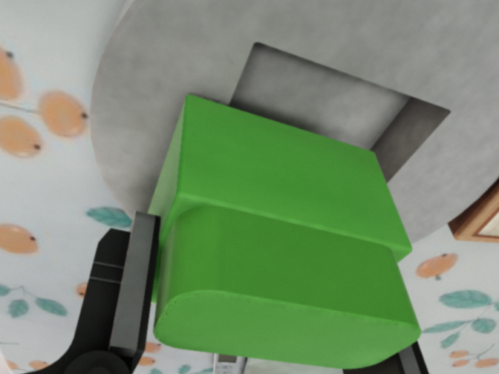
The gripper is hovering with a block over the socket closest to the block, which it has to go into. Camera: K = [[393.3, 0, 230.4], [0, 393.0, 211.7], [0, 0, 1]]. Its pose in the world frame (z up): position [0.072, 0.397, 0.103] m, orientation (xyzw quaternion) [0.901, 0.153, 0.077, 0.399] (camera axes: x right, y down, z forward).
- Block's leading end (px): (247, 193)
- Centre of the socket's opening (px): (306, 162)
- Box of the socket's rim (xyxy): [188, 40, 452, 237]
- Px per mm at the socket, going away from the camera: 2.2
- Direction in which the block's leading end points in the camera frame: [-0.02, -0.75, 0.66]
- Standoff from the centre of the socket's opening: 0.4 cm
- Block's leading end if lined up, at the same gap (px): (308, 170)
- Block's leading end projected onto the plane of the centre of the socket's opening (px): (247, 185)

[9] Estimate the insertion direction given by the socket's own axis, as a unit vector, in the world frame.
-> [0.00, 0.00, -1.00]

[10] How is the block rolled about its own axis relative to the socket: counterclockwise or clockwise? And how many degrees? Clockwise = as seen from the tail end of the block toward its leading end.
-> Clockwise, 1°

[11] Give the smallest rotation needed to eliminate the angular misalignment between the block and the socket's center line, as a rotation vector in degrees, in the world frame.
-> [-1, -1, 0]

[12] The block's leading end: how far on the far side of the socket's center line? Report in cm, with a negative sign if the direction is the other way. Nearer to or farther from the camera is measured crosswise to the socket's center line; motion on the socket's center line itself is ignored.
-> 0.7

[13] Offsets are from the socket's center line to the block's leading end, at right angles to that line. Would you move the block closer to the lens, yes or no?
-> Yes

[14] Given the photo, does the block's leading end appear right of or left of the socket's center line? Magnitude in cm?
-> Left, 2.1 cm

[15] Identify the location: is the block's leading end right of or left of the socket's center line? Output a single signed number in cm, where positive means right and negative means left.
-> -2.1

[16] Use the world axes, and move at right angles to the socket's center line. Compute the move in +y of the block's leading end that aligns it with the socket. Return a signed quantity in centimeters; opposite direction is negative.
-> 1.7

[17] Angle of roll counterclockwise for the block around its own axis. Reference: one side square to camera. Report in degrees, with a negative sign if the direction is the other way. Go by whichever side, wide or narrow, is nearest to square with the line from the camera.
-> -25
